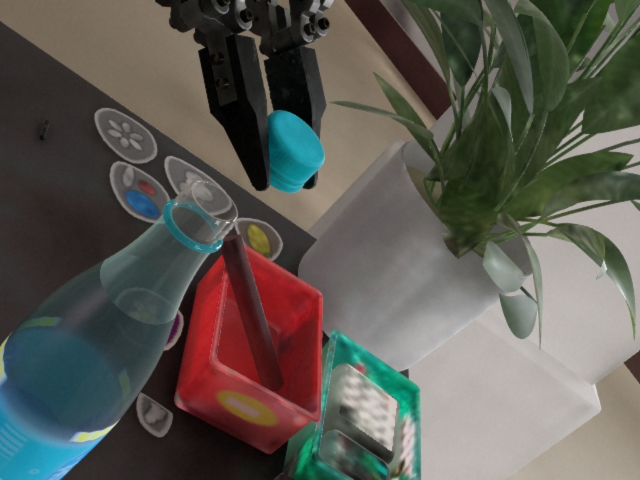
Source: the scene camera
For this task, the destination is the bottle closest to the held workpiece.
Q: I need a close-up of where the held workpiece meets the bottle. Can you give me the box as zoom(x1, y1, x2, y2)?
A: zoom(130, 90, 320, 280)
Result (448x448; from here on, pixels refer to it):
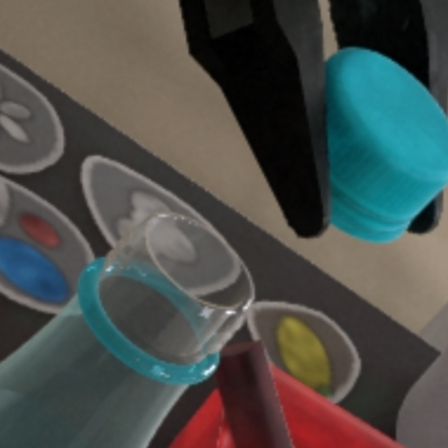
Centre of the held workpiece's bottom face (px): [336, 170]
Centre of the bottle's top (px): [198, 262]
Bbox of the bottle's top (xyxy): [140, 211, 254, 313]
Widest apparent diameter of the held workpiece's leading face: 182 px
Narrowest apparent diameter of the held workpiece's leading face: 88 px
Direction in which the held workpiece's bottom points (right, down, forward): [-0.66, 0.56, 0.50]
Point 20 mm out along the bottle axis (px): [262, 185]
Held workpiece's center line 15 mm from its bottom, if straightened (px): [387, 111]
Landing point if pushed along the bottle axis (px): [254, 266]
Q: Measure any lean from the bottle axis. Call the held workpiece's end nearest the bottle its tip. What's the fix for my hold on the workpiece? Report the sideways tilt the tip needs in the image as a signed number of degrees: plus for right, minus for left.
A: 5°
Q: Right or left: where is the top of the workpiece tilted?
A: right
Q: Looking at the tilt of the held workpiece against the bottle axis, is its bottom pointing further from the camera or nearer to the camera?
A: Further
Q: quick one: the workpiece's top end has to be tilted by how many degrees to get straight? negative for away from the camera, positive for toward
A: -4°
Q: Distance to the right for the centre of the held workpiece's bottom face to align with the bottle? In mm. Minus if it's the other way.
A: -8.1
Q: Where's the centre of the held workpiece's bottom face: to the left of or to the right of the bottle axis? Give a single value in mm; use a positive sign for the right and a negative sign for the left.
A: 8.1
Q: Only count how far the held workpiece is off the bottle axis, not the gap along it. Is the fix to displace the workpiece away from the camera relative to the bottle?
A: No
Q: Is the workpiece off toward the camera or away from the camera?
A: away from the camera
